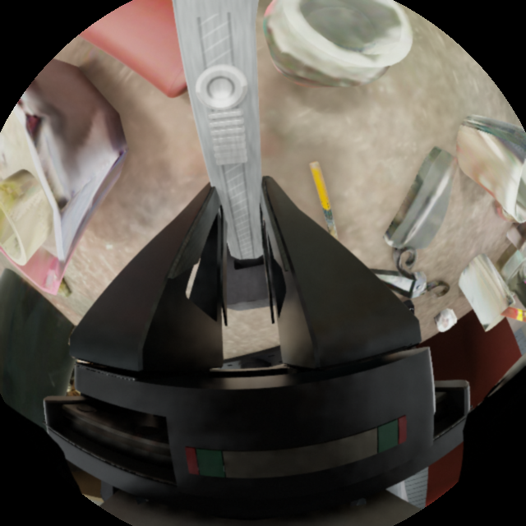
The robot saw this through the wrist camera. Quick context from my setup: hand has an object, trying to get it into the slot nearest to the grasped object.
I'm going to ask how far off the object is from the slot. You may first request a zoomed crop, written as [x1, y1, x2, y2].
[150, 160, 280, 290]
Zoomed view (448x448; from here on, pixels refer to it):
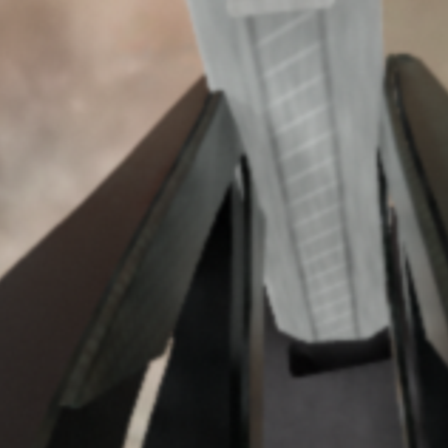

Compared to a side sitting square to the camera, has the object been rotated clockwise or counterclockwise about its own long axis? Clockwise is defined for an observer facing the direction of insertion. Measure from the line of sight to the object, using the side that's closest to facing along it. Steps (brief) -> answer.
Across its leading end, its midline runs from (298, 331) to (376, 326)
Square to the camera, that would run from (298, 334) to (375, 322)
So it's rolled about 6° clockwise
=> clockwise

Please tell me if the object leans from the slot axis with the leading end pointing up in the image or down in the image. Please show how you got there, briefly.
Leading end at (337, 328)
50 mm back along its center line: (307, 128)
If it were straight, that would be at (216, 196)
The difference has a component of 62.9 px up in the image
At about 6.46 px/mm, that's 62.9 / 6.46 = 9.7 mm
Its back end leans asin(9.7 / 50) = 11° that way, so its leading end points down in the image
=> down

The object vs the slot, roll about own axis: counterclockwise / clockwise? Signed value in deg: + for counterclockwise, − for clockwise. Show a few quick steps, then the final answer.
Across its leading end, its midline runs from (298, 331) to (376, 326)
Matched to the slot, that would run from (298, 332) to (376, 324)
So it's rolled about 3° clockwise
=> -3

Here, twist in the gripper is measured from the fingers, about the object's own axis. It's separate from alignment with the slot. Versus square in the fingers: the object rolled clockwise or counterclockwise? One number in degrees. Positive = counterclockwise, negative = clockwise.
-1

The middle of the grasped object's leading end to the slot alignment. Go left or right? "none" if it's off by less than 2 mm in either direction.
none

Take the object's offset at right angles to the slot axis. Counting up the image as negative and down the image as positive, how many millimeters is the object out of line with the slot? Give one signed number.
-3.1 mm

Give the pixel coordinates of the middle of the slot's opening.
(342, 349)

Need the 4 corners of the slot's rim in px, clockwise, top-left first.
(287, 343), (396, 319), (401, 356), (290, 379)

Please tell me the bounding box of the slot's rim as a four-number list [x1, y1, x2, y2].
[287, 319, 401, 379]

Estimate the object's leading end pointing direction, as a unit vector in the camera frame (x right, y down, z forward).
[0.02, 0.49, 0.87]

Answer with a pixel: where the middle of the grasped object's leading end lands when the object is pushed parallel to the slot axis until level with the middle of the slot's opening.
(342, 334)
